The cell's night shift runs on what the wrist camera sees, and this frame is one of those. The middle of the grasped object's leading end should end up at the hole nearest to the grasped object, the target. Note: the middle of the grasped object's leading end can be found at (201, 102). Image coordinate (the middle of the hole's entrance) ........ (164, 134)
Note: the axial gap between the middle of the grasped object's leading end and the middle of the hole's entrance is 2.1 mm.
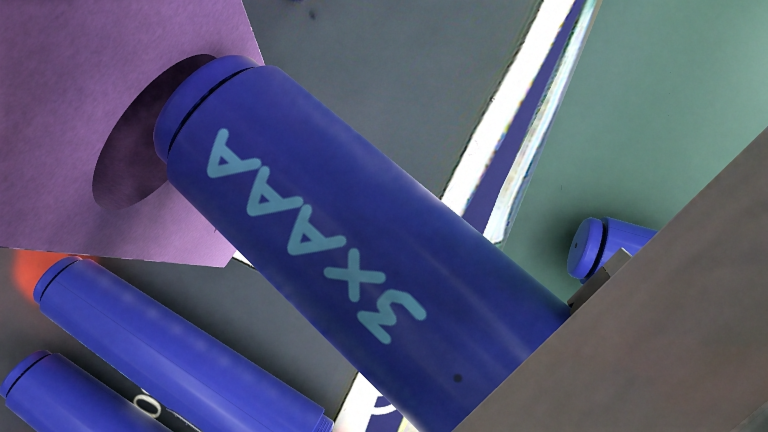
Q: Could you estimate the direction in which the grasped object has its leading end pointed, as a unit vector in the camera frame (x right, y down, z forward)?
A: [-0.74, -0.66, 0.08]
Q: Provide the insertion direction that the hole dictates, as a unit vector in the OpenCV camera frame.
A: [-0.82, -0.57, 0.00]
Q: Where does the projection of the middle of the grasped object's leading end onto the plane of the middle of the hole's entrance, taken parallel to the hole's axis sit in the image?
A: (192, 97)
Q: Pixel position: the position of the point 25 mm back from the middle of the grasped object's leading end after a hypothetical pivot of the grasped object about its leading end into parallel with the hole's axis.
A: (300, 172)
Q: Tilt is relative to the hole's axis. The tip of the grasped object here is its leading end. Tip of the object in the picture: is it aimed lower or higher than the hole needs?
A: higher
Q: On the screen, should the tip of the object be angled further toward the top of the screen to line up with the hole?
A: No
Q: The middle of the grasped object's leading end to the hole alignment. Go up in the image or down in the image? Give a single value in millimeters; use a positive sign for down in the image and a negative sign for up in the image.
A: +10
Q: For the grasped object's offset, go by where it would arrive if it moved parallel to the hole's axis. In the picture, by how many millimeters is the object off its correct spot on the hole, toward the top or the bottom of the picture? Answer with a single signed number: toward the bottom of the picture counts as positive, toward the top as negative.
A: -10 mm
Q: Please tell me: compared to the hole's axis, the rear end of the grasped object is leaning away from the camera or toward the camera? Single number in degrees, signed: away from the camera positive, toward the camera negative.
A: -4
